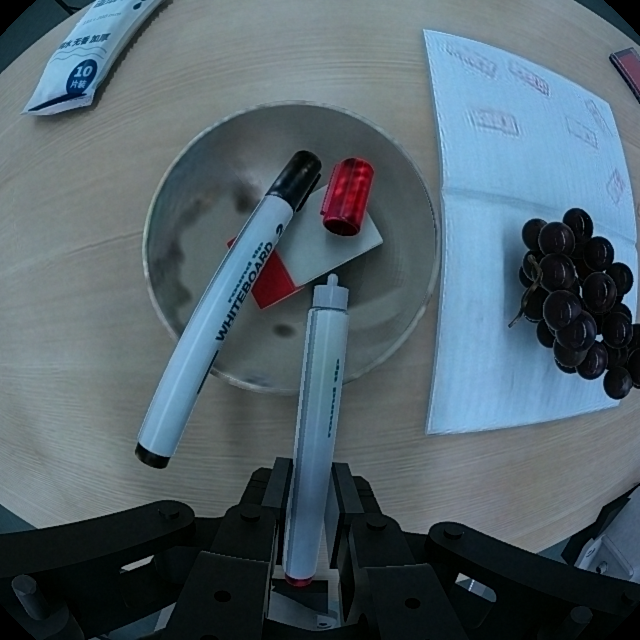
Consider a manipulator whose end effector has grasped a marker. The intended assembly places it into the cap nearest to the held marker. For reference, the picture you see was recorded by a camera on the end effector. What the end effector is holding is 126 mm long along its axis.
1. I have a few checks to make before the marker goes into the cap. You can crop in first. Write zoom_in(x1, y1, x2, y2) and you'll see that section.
zoom_in(210, 160, 440, 390)
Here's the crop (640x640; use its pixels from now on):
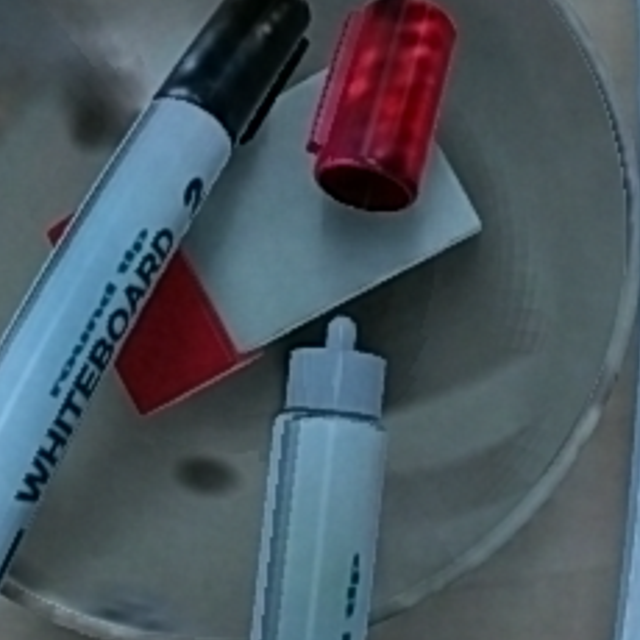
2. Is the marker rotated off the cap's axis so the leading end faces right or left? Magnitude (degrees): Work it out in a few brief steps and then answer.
Leading end at (342, 316)
30 mm back along its center line: (316, 565)
If it were straight, that would be at (278, 559)
The difference has a component of 38.5 px right
At about 8.52 px/mm, that's 38.5 / 8.52 = 4.5 mm
Its tail end leans asin(4.5 / 30) = 9° that way, so its leading end points left
Final answer: Left, 9°
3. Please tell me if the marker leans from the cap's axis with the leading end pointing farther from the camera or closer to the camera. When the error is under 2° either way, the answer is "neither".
Closer
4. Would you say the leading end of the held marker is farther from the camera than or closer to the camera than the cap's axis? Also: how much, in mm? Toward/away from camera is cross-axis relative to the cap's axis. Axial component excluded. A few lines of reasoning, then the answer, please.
Leading end at (342, 316), cap at (363, 190)
Gap along the axis ≈ 20.5 mm
Pushed straight in, it lands at (381, 170)
Its miss has a component of 23.4 px closer to the camera
Scale that way ≈ 3.3 px/mm
Offset = 23.4 / 3.3 = 7.1 mm
Final answer: Closer, 7.1 mm
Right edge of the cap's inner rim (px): (408, 202)
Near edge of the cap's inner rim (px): (368, 170)
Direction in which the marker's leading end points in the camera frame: [0.11, -0.99, 0.05]
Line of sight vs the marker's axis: 78°
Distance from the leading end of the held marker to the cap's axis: 7.3 mm
